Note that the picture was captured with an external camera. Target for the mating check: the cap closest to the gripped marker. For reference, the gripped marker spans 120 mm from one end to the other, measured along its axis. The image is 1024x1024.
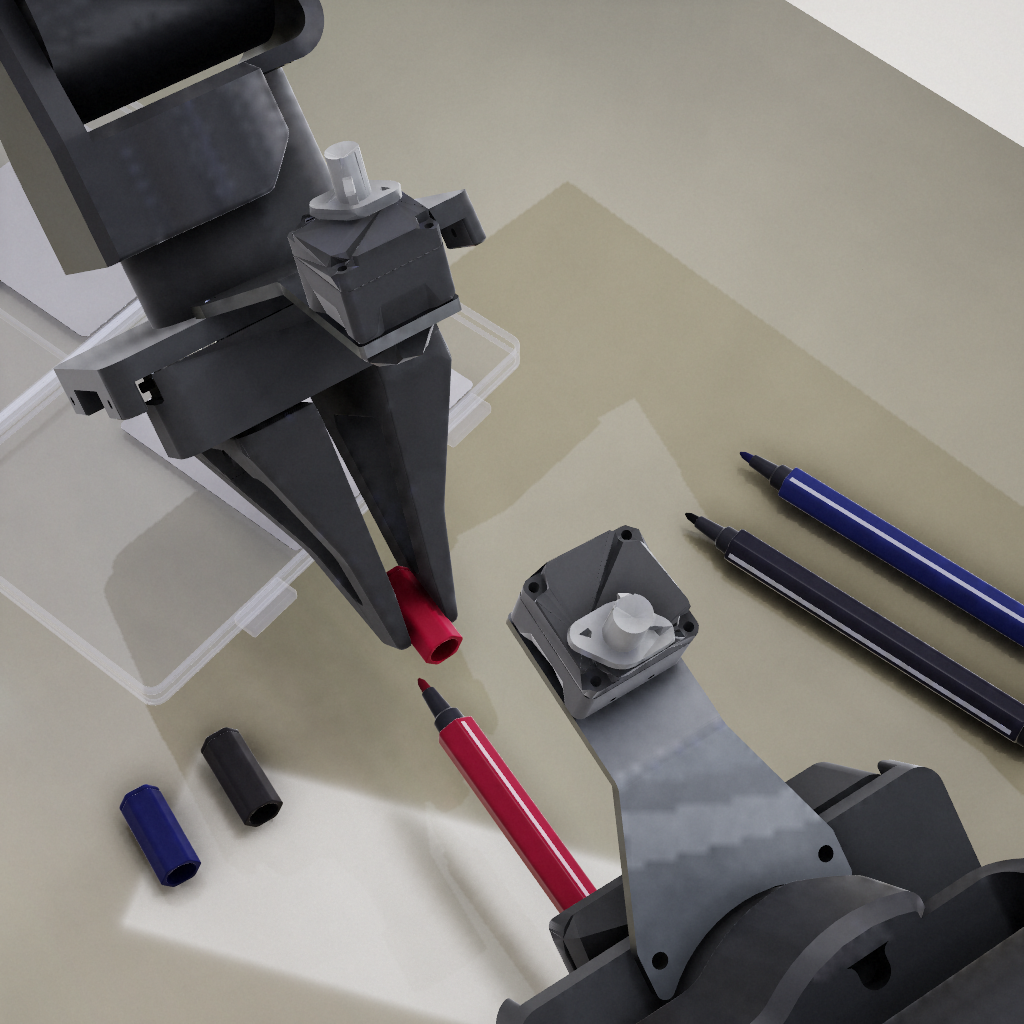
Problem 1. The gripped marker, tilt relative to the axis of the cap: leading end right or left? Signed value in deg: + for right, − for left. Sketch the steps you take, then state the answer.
Leading end at [418, 678]
50 mm back along its center line: [525, 827]
If it were straight, that would be at [527, 824]
The difference has a component of 3.4 px left
At about 4.06 px/mm, that's 3.4 / 4.06 = 0.8 mm
Its back end leans asin(0.8 / 50) = 1° that way, so its leading end points right
Answer: 1
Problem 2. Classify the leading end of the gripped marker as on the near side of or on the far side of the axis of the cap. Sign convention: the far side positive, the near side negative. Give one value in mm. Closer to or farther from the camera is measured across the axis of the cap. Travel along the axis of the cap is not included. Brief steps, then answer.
Leading end at [418, 678], cap at [444, 650]
Gap along the axis ≈ 1.4 mm
Pushed straight in, it lands at [415, 674]
Its miss has a component of 1.3 px to the far side
Scale that way ≈ 1.69 px/mm
Offset = 1.3 / 1.69 = 0.8 mm
Answer: 0.8
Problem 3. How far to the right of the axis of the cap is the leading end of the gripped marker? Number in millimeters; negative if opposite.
-9.7
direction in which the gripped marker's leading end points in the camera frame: [-0.55, -0.70, 0.46]
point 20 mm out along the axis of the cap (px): [487, 706]
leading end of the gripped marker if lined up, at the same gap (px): [447, 654]
